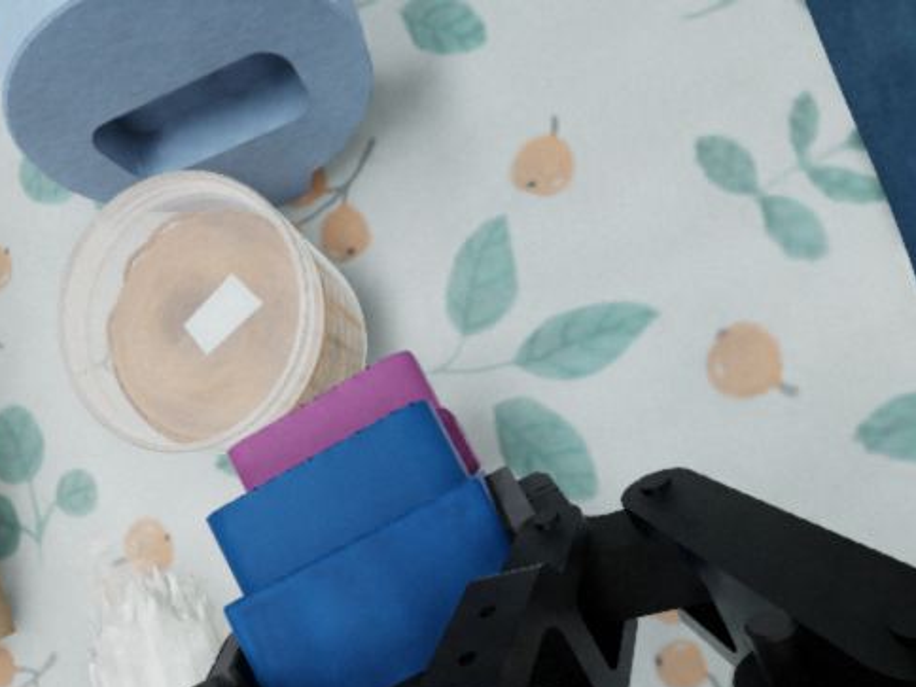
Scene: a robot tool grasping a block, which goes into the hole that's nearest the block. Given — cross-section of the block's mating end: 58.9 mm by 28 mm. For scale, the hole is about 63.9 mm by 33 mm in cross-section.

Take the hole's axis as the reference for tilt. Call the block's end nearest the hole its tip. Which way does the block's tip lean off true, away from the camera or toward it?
Away
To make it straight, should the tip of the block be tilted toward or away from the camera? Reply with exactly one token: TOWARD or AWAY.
TOWARD
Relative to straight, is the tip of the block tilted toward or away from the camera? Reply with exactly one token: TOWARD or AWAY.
AWAY
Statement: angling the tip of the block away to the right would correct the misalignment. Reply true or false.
true
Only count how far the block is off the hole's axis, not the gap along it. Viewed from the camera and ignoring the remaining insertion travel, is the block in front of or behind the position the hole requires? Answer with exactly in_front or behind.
in_front
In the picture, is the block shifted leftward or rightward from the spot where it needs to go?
It's shifted rightward.
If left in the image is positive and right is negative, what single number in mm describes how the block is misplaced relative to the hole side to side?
-13 mm
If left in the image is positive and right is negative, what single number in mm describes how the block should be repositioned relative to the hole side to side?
+13 mm
